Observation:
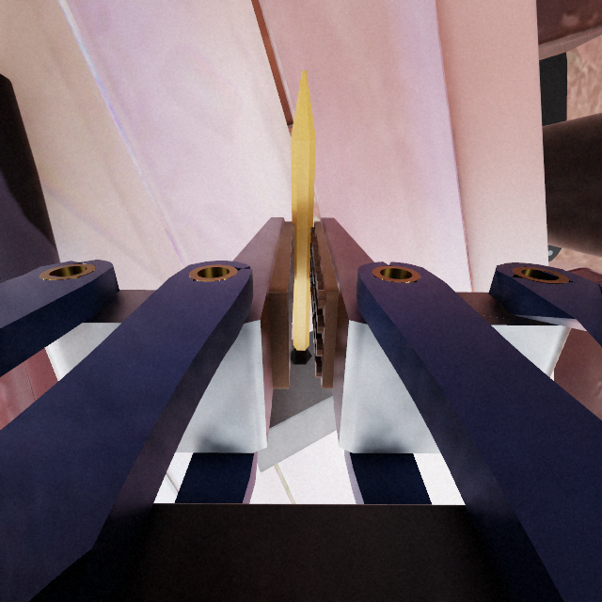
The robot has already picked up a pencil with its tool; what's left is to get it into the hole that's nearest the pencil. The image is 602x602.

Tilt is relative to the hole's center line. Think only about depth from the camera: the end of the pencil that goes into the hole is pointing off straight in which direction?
Toward the camera

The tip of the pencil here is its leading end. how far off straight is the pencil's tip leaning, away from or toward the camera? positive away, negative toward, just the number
-7.8°
